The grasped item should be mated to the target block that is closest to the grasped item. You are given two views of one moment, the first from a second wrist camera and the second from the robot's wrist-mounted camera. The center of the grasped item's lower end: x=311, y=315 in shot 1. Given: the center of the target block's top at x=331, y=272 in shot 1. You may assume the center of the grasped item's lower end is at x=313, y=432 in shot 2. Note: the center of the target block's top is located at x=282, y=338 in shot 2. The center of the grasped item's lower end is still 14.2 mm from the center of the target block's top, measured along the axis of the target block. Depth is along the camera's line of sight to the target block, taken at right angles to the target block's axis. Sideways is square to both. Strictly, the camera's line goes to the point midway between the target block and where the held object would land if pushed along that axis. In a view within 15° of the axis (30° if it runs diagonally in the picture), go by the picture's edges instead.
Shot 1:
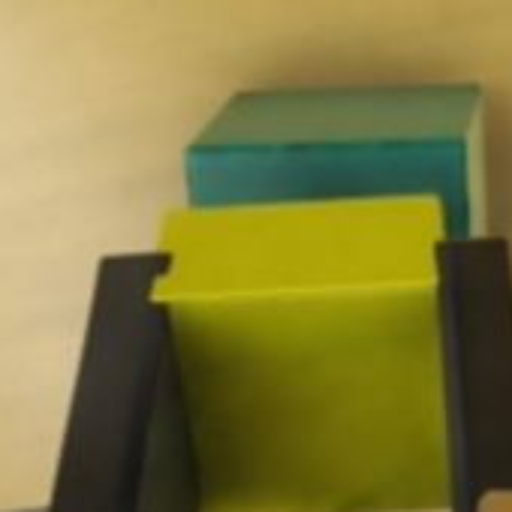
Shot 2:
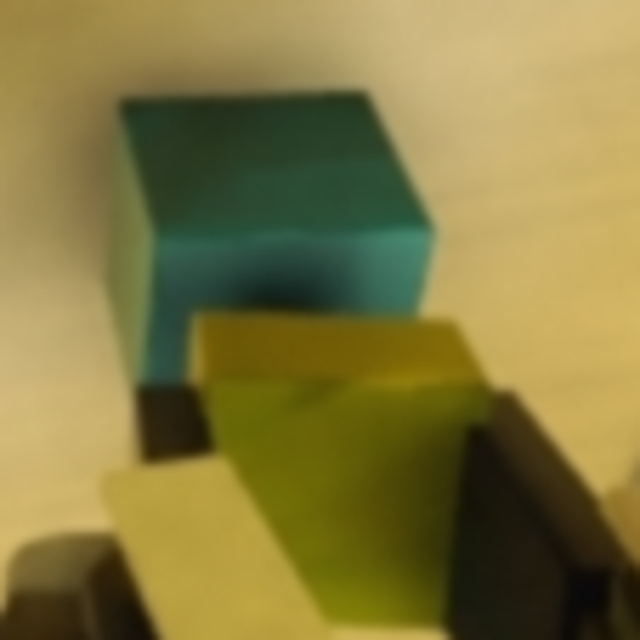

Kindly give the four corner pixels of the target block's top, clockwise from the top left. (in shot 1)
x=180, y=146, x=467, y=137, x=477, y=393, x=207, y=396
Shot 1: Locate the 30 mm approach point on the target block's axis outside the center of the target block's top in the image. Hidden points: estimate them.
x=284, y=380
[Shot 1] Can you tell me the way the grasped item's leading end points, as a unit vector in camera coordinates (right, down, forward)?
[-0.02, -0.61, 0.79]
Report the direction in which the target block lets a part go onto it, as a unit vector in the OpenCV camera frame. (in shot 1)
[0.12, -0.38, 0.92]
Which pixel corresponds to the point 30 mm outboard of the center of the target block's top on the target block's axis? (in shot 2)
x=354, y=548
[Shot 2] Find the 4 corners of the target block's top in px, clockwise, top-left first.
x=154, y=239, x=440, y=228, x=397, y=427, x=136, y=439
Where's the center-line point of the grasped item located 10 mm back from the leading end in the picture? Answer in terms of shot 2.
x=328, y=482
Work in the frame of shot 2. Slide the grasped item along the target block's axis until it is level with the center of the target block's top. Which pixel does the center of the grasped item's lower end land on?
x=281, y=340
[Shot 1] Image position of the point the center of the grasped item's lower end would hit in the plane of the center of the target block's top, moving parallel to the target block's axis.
x=332, y=269
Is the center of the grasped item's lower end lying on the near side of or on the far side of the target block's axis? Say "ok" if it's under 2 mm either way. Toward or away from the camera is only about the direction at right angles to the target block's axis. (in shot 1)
ok
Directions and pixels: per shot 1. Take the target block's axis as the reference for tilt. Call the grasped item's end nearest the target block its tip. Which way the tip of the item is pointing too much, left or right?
It points too much to the left.
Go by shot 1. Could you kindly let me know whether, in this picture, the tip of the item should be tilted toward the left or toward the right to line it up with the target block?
The tip should be tilted toward the right.
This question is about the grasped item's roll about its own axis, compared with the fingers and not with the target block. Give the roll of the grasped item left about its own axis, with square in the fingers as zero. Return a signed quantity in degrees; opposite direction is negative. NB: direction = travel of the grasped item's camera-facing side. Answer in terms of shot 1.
-1
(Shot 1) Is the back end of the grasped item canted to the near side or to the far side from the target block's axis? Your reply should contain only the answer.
far side
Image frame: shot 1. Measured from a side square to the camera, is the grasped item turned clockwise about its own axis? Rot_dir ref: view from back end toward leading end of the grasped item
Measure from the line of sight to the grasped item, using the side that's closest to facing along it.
no
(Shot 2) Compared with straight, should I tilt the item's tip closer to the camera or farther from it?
Closer to the camera.
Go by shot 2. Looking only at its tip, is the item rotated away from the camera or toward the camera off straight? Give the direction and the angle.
Away from the camera, 17°
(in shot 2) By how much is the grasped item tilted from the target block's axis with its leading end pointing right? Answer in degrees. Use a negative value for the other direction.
1
